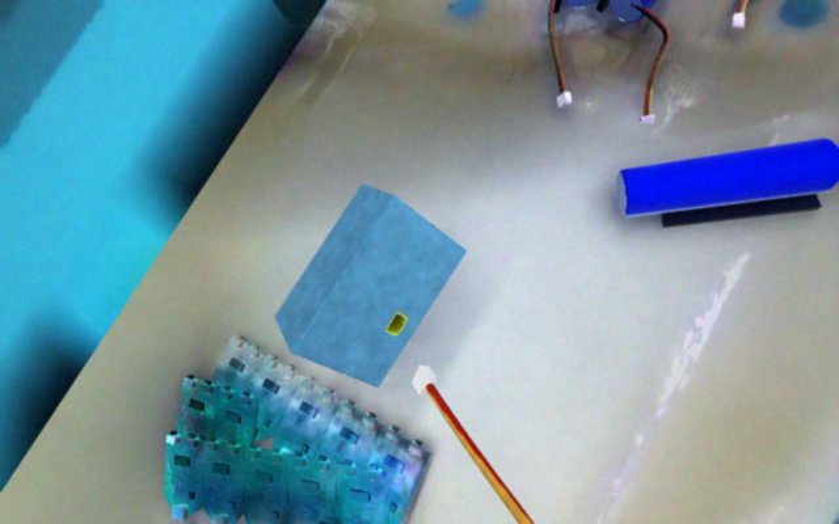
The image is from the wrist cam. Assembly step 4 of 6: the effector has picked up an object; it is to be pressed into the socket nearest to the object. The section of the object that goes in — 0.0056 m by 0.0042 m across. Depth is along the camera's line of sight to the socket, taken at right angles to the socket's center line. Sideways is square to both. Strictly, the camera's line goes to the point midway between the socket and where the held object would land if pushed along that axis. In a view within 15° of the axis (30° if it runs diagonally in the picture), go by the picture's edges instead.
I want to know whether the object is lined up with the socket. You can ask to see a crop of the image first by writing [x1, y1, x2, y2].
[340, 270, 530, 460]
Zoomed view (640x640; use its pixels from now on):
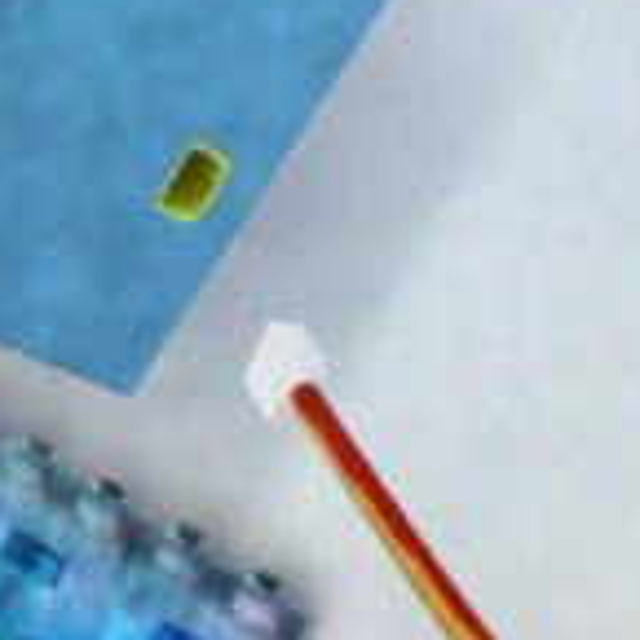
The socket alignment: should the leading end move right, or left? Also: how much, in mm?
Right, 5.1 mm
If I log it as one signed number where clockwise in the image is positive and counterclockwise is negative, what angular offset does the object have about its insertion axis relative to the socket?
-20°
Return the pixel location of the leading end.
(274, 351)
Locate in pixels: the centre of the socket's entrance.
(194, 183)
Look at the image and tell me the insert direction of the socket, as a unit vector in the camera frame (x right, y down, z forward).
[-0.47, -0.28, 0.83]
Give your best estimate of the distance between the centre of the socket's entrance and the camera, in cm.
13.5 cm
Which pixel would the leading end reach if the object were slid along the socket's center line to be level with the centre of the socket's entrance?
(133, 198)
